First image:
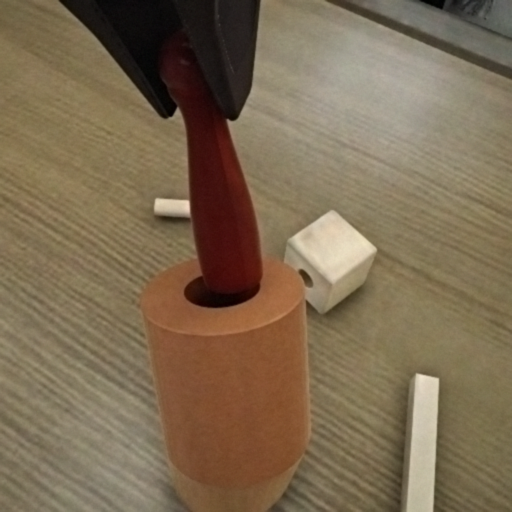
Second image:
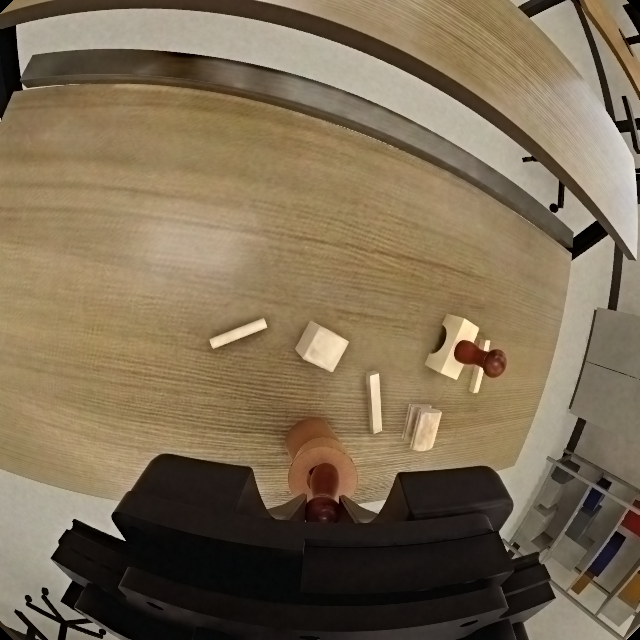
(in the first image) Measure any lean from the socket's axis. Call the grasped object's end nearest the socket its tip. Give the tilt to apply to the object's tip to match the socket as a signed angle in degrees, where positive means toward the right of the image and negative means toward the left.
-4°
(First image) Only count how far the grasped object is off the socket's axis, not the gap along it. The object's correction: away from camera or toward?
Toward the camera.
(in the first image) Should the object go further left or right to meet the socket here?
left
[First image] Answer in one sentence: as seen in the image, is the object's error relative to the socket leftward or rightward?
Its error is rightward.
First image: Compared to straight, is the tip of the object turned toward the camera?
No
